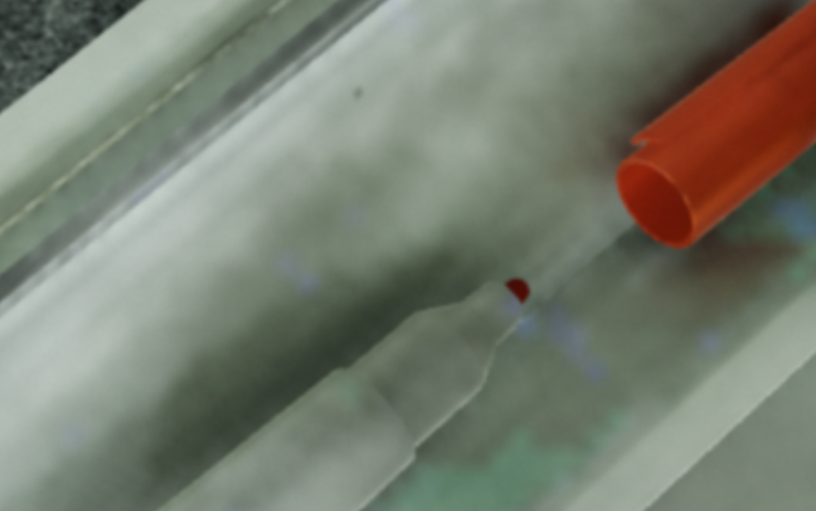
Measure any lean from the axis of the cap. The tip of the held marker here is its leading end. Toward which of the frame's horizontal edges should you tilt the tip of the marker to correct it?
Toward the bottom edge
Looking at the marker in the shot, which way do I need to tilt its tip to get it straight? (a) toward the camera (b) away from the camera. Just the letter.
a
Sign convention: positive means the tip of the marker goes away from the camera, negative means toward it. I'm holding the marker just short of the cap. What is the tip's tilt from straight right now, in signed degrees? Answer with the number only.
6
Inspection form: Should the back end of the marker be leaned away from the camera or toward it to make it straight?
The back end should be leaned 6° away from the camera.
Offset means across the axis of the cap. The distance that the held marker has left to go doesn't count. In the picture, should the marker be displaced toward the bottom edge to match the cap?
Yes
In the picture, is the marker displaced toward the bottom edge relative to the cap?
No
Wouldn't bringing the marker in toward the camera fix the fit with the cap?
No
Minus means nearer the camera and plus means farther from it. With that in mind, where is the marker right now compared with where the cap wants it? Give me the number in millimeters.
-2.1 mm
